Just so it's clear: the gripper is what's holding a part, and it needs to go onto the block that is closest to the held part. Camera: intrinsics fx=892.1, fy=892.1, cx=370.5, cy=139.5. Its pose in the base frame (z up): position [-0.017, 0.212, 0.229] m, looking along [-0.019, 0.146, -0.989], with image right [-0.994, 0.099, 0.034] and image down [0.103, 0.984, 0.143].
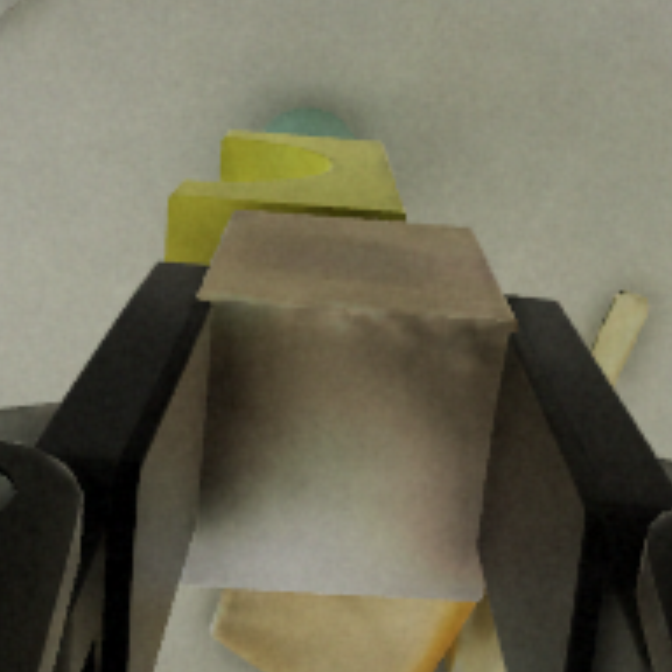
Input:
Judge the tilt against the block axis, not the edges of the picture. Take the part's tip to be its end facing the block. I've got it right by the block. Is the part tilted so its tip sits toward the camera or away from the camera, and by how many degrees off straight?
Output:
Tip toward the camera, 3°

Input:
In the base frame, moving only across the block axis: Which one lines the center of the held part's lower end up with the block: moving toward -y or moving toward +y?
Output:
-y

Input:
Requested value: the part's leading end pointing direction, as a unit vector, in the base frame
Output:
[-0.01, -0.05, -1.00]

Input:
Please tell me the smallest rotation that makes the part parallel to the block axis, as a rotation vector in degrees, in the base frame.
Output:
[3, 0, 0]

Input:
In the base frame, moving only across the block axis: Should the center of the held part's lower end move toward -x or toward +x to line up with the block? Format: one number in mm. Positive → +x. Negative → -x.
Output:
7.9

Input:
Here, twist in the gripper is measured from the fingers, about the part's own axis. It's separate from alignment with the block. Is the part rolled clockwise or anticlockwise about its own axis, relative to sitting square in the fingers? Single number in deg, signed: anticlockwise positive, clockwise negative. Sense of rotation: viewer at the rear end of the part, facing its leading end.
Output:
1
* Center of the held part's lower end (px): (343, 329)
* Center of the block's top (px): (279, 317)
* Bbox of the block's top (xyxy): [154, 193, 408, 436]
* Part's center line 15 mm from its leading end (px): (344, 388)
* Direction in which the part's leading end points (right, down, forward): [-0.03, -0.20, 0.98]
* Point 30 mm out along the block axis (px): (258, 429)
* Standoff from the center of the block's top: 4.1 mm
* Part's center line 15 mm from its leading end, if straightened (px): (344, 380)
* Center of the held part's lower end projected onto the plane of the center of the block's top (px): (343, 318)
